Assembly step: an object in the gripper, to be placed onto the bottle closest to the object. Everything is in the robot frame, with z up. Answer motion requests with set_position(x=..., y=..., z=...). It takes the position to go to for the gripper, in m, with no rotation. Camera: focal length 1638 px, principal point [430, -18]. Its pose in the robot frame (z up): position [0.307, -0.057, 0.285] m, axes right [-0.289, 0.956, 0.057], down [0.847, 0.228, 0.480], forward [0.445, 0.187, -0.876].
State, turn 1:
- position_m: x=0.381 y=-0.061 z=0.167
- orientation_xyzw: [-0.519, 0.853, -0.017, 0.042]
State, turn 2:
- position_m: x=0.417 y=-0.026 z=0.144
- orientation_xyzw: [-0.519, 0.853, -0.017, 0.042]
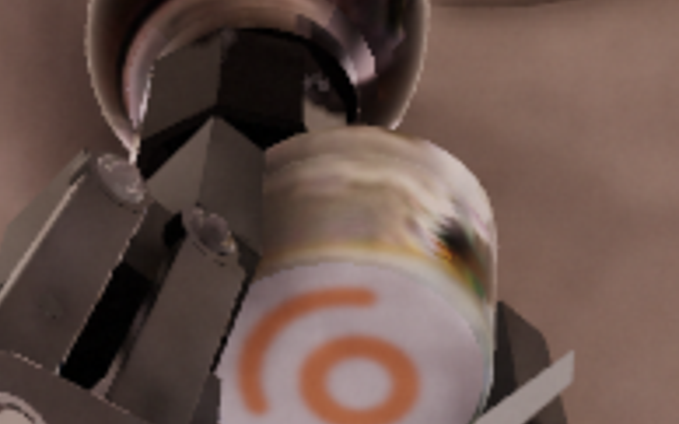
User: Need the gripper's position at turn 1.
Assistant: x=0.381 y=-0.061 z=0.167

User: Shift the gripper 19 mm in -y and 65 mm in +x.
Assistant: set_position(x=0.482, y=-0.045, z=0.144)
